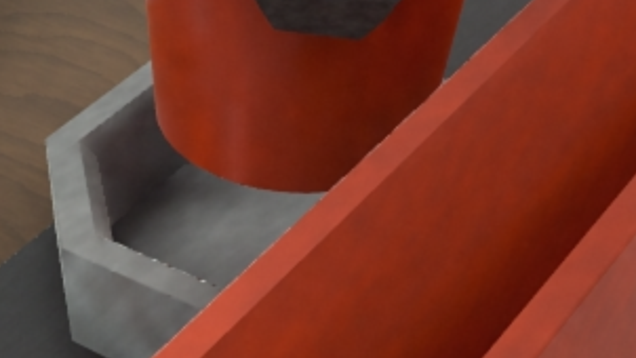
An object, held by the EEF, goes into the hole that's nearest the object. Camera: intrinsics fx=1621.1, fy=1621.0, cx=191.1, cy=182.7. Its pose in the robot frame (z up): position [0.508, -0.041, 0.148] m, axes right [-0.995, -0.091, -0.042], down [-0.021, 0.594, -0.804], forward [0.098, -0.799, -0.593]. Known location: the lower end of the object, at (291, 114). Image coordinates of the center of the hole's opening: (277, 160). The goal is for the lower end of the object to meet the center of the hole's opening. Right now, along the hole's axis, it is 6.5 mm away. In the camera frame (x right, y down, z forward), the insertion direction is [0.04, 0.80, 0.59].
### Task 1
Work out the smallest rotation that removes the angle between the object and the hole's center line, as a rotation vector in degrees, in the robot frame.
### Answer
[-1, 4, 0]
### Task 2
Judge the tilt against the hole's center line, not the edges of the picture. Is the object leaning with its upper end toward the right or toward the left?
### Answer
Its upper end is leaning toward the right.
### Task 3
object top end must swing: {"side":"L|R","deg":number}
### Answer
{"side":"L","deg":4.3}
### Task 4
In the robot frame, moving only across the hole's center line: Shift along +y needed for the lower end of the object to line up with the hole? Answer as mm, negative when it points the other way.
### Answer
0.5
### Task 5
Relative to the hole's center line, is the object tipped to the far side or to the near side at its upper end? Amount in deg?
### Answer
0.4 degrees to the far side
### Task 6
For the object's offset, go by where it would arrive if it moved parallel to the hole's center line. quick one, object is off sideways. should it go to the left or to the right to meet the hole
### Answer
to the left
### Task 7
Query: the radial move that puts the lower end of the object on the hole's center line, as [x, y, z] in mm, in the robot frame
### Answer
[1.7, 0.5, 0.0]
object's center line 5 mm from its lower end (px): (294, 78)
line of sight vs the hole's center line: 54.3 degrees
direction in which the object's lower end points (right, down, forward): [-0.03, 0.81, 0.59]
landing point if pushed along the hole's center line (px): (292, 158)
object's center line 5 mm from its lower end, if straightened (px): (291, 78)
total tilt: 4.4 degrees
